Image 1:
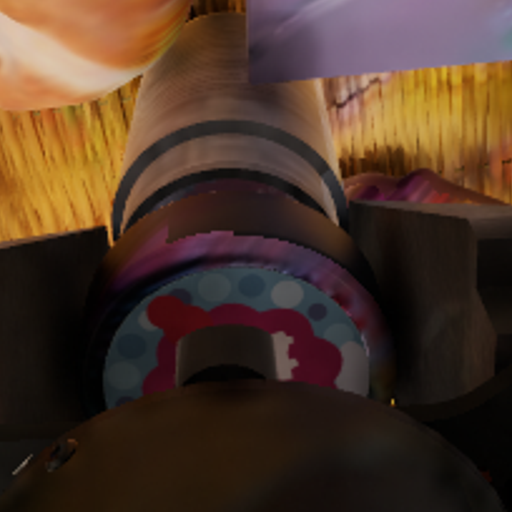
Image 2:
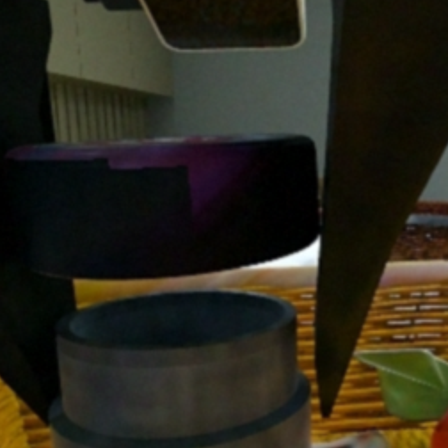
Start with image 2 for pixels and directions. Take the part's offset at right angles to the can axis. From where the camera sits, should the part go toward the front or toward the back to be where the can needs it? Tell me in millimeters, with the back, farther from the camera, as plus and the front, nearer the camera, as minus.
-3.2 mm

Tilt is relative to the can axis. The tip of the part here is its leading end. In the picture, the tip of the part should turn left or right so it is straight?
left

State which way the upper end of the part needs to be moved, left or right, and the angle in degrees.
Right, 3 degrees

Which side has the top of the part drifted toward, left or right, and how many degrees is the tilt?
Left, 3°

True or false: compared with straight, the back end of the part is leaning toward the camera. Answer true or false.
true

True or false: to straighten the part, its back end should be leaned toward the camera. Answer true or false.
false
